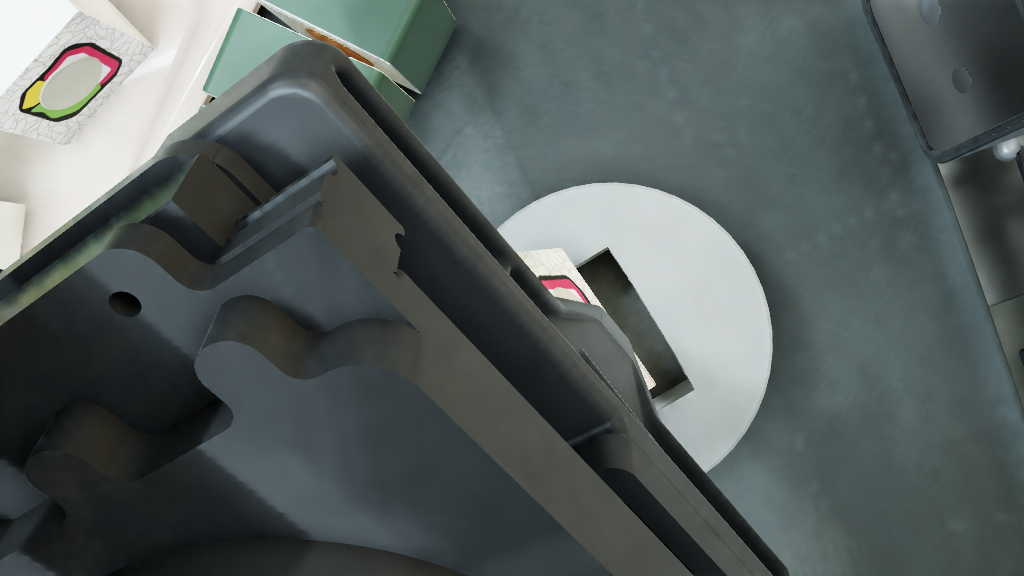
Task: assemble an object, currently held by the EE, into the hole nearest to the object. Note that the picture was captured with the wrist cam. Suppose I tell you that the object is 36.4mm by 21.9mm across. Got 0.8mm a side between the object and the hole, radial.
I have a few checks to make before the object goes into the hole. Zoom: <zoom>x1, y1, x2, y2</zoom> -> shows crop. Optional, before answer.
<zoom>320, 106, 790, 576</zoom>
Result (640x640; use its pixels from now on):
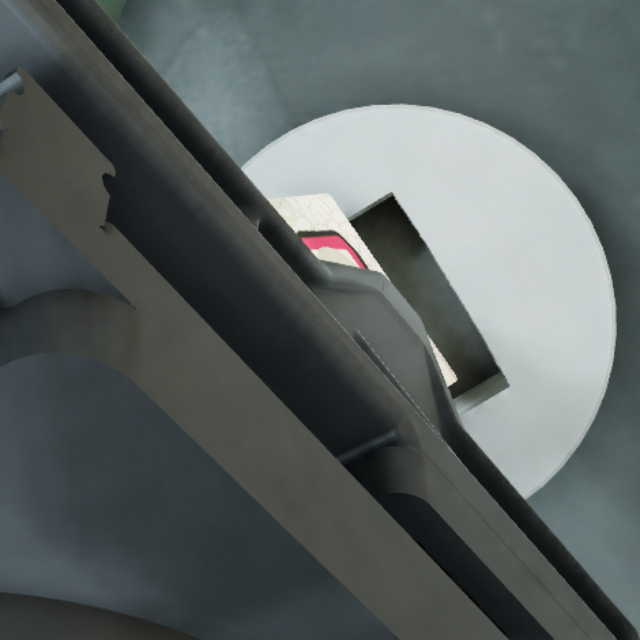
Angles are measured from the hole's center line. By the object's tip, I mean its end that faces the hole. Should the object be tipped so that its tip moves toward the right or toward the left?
Its tip should move toward the left.
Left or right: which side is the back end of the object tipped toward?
Left
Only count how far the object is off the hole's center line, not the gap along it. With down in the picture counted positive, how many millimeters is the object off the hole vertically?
-0.7 mm
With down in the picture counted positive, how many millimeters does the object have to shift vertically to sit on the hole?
0.7 mm
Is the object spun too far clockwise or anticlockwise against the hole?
anticlockwise
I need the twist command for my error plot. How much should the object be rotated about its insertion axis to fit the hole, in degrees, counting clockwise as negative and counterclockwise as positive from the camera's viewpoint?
-5°
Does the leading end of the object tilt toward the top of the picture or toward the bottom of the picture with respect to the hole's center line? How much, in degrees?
Up, 3 degrees
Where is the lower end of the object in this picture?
(342,321)
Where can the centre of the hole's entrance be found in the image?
(392,323)
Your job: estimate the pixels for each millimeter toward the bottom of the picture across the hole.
6.0
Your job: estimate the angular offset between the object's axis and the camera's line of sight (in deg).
20 degrees
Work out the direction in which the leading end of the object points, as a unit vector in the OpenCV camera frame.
[0.38, -0.07, 0.92]
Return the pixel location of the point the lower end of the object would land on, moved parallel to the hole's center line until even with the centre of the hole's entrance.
(344,318)
